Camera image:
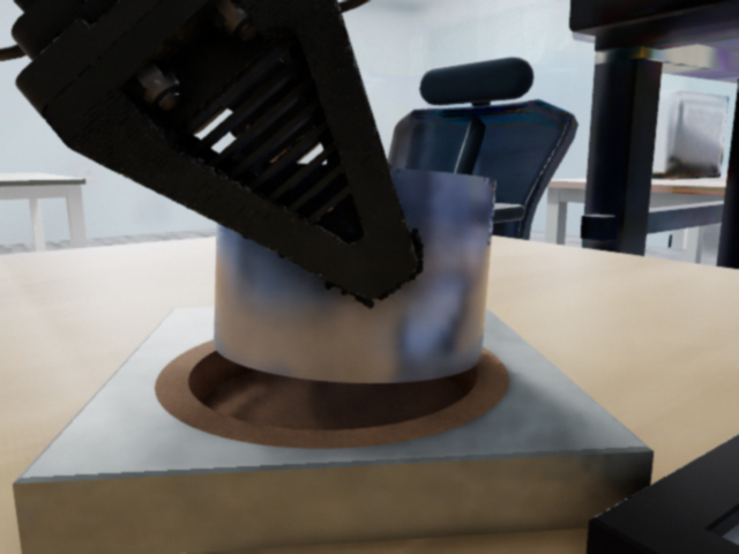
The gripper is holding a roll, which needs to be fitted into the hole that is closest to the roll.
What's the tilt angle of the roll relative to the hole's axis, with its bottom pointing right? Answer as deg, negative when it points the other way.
-4
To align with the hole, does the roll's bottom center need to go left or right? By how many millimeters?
4.5 mm left
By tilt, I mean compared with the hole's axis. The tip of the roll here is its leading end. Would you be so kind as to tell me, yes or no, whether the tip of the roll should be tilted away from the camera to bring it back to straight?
Yes
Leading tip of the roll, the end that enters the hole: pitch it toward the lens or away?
Away
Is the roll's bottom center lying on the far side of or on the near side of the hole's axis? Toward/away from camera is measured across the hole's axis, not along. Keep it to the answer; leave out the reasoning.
Far side
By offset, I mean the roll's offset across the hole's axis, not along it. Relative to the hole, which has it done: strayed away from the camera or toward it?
away
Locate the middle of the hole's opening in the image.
[334, 366]
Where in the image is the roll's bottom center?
[349, 342]
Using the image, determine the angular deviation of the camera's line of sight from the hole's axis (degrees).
70
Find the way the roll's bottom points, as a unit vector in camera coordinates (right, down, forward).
[-0.06, 0.99, 0.12]
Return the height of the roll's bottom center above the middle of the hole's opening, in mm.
4.1
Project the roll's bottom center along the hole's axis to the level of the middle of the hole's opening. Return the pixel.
[349, 355]
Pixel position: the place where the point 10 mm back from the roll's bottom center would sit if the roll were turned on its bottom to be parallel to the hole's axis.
[348, 312]
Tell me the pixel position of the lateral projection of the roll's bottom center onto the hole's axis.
[334, 353]
